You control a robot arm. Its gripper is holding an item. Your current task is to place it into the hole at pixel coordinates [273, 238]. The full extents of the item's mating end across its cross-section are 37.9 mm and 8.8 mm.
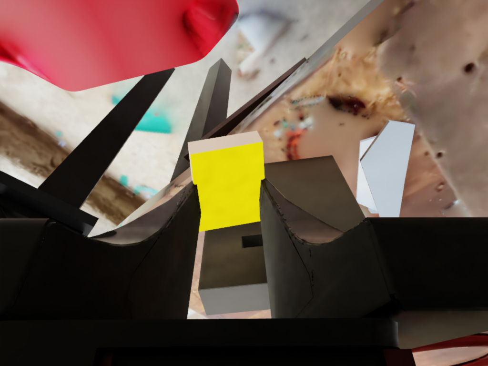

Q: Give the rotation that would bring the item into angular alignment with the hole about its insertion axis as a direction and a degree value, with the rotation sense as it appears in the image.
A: clockwise 13 deg
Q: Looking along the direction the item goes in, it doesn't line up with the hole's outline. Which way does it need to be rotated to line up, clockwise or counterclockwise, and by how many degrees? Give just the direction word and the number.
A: clockwise 13
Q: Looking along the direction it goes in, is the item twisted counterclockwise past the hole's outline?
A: Yes.
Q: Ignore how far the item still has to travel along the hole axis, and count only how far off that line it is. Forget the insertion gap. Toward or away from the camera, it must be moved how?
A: Away from the camera
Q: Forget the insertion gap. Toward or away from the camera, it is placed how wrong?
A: Too much toward the camera
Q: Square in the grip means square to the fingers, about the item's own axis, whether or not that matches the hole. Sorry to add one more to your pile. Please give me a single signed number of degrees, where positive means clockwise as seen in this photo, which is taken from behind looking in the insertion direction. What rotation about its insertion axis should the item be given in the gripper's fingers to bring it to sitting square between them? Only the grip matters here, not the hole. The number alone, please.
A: 14
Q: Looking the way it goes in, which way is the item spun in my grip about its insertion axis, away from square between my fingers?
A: Counterclockwise
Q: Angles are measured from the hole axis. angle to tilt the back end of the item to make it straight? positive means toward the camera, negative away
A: -9°
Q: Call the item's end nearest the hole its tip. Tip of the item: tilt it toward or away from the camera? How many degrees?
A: Toward, 9°
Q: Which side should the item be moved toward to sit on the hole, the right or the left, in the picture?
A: right
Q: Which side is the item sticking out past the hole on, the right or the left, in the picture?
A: left
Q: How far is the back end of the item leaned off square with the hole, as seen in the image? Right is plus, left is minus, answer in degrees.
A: 9°
